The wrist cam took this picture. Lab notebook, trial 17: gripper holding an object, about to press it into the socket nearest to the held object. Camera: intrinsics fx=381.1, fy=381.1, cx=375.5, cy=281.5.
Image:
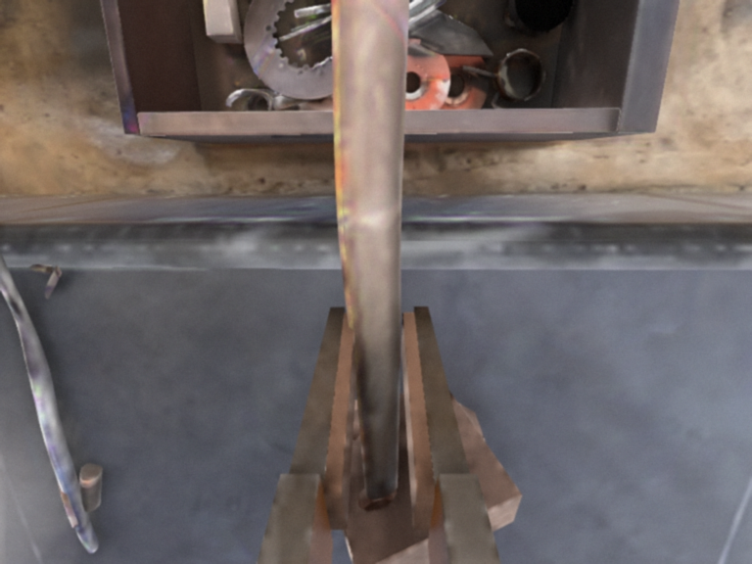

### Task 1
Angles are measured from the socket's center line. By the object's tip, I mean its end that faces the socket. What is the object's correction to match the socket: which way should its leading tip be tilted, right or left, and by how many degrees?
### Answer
Right, 3 degrees
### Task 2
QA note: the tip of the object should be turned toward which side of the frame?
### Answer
Right
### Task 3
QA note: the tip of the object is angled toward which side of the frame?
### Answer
Left
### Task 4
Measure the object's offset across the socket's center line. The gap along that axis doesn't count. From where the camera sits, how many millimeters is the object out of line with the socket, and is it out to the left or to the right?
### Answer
2 mm, to the right
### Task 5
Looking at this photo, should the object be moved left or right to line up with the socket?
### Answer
It should be moved left.
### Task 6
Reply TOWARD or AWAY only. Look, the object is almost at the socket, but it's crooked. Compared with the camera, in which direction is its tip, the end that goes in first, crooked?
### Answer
TOWARD
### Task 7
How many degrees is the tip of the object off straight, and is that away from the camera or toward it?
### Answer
11°, toward the camera
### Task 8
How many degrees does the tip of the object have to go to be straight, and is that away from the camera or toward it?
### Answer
11°, away from the camera
